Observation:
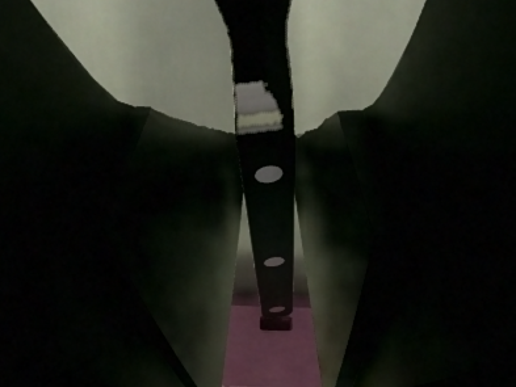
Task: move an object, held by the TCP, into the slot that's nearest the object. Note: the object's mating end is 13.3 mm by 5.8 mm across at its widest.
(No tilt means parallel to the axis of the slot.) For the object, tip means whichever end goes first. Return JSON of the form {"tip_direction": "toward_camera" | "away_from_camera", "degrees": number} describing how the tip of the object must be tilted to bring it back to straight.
{"tip_direction": "toward_camera", "degrees": 6}
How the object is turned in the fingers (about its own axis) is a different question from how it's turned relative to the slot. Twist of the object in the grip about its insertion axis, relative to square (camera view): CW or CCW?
CCW
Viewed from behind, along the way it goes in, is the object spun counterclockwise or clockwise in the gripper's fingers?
counterclockwise
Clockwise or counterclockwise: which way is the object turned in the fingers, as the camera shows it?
counterclockwise
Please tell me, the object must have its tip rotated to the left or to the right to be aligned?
To the left.
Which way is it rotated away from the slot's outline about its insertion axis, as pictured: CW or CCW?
CCW
